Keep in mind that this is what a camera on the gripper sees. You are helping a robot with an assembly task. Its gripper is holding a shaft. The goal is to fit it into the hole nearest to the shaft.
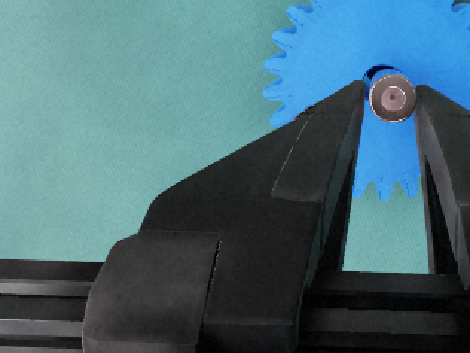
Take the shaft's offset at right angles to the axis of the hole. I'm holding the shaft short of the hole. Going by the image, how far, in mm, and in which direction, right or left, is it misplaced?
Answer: 1.7 mm, right
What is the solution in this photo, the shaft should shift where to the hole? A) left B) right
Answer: A
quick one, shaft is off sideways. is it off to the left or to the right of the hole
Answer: to the right
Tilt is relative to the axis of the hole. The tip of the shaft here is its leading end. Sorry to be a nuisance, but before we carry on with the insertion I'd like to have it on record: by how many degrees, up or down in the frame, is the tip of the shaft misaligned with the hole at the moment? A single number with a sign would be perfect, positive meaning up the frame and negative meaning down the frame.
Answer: -5.3°
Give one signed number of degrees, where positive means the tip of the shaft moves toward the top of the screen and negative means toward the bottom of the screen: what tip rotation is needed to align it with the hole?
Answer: 5.3
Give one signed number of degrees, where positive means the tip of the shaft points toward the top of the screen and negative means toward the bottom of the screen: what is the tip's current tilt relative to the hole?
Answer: -5.3
